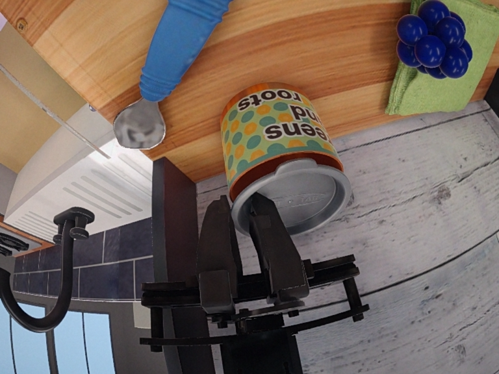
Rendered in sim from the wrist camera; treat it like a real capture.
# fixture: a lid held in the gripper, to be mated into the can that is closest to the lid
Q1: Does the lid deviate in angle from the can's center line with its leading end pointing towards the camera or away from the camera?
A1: Away

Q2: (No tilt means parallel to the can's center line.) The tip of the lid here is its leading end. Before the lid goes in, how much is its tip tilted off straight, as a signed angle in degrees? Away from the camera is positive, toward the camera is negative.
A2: +9°

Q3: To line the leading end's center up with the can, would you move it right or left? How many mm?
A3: Right, 0.5 mm
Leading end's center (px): [290, 201]
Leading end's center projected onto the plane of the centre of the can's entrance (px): [287, 191]

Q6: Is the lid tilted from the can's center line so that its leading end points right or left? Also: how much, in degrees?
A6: Left, 2°
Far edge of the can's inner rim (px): [293, 208]
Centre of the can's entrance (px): [287, 188]
